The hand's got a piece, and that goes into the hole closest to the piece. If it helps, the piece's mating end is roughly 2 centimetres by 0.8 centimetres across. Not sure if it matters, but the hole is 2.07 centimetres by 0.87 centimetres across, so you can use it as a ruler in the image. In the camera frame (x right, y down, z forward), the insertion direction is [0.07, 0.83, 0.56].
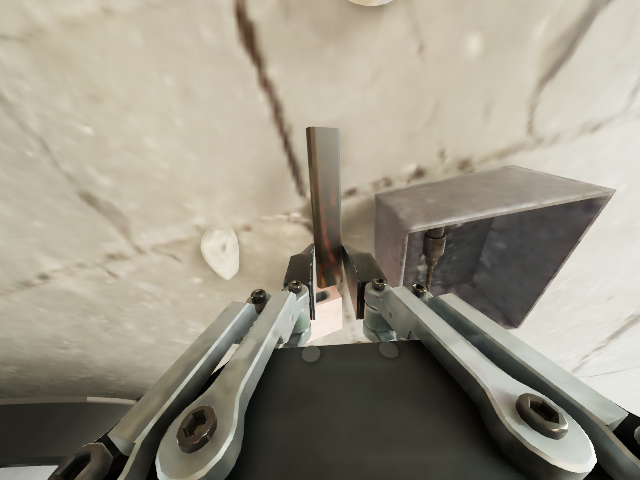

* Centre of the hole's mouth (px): [315, 298]
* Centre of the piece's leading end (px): [329, 283]
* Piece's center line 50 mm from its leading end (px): [326, 216]
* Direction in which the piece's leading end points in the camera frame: [0.06, 0.95, 0.32]
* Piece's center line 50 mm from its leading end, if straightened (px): [326, 223]
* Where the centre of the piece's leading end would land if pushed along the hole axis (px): [331, 302]
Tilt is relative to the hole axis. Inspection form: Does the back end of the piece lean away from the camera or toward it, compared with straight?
The back end leans 15.4° away from the camera.
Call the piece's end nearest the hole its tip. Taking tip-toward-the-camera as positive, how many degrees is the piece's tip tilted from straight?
15.4 degrees
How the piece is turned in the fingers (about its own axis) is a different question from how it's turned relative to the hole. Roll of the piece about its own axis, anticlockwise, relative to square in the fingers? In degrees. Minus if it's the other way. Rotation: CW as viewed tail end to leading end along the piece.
24.8
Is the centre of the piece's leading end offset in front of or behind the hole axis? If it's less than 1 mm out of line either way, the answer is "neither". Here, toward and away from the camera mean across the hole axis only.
In front
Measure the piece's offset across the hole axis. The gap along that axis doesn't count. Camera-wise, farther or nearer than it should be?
Nearer
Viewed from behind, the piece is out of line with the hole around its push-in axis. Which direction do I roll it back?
Clockwise
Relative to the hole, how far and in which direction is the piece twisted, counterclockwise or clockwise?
It's twisted 6.1° counterclockwise.
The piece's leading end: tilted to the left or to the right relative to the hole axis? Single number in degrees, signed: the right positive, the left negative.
-1.8
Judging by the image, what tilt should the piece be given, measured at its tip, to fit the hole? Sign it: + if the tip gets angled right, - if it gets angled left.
1.8°
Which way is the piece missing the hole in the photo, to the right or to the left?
It's missing it to the right.
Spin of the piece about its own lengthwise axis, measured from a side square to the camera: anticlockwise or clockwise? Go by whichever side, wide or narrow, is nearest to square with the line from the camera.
Anticlockwise
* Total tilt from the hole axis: 15.5°
